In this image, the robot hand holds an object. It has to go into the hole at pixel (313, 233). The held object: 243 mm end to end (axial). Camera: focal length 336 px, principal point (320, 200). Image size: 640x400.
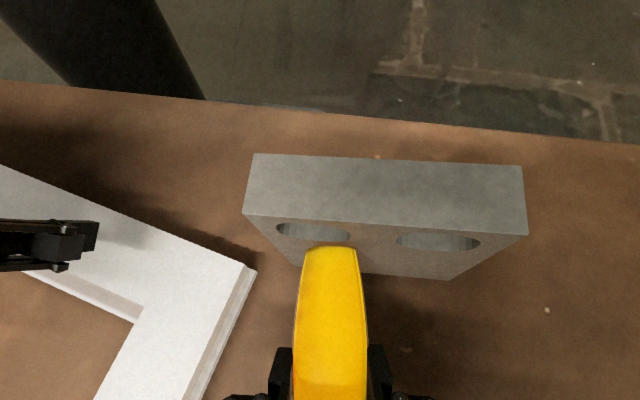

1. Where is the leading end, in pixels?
(330, 247)

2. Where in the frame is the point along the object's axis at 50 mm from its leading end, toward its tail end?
(330, 361)

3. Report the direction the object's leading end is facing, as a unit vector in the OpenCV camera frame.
[0.02, -0.89, 0.46]

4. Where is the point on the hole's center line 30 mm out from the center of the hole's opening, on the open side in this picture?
(304, 305)

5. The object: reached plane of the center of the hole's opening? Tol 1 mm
yes

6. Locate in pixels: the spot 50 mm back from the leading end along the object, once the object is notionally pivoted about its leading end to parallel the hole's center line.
(319, 360)

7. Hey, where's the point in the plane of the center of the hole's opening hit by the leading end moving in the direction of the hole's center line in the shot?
(331, 245)

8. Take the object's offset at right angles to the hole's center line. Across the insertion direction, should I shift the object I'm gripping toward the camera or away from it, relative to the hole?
I should shift it toward the camera.

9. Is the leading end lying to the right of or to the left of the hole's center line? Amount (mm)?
right, 9 mm

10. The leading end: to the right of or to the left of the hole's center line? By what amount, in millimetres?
right, 9 mm

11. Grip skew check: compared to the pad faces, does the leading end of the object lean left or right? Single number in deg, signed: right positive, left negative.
-1

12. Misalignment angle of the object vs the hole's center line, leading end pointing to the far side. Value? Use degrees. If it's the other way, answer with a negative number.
7

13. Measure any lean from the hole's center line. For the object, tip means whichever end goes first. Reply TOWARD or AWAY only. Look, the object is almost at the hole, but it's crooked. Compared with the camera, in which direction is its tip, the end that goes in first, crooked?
AWAY

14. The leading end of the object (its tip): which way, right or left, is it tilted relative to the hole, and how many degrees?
Left, 5°

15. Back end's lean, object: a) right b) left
a
